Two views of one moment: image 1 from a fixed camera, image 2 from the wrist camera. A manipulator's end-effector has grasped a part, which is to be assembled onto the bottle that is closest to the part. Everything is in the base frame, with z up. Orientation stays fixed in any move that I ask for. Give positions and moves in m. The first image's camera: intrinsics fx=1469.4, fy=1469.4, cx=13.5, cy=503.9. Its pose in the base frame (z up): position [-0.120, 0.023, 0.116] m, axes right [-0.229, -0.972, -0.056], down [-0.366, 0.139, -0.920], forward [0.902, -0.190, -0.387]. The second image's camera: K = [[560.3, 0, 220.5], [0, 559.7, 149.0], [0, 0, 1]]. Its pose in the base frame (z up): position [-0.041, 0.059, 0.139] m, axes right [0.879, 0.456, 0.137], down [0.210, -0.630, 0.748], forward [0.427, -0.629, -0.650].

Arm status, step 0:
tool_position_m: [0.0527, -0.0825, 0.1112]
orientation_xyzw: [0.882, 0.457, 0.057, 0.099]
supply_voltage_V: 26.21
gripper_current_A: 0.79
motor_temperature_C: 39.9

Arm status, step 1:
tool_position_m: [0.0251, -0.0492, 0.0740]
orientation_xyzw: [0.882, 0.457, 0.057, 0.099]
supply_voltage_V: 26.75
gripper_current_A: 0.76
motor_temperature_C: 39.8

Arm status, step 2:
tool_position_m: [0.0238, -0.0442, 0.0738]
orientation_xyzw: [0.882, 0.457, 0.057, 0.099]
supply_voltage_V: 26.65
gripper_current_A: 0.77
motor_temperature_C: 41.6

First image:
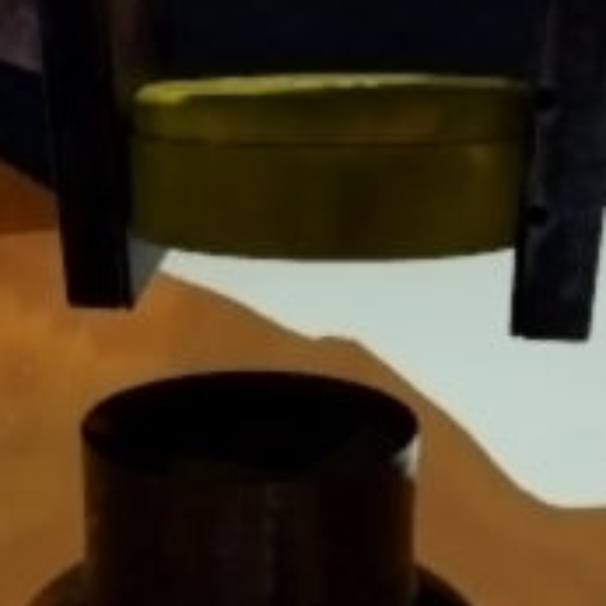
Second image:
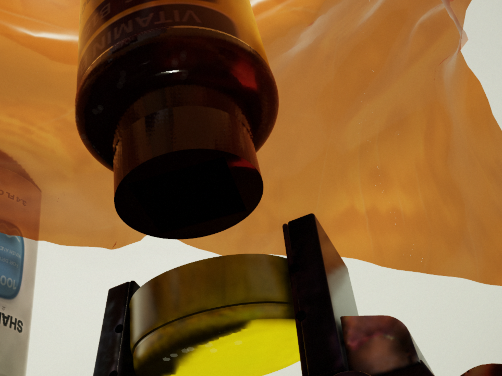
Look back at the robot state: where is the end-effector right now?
[0.0238, -0.0442, 0.0738]
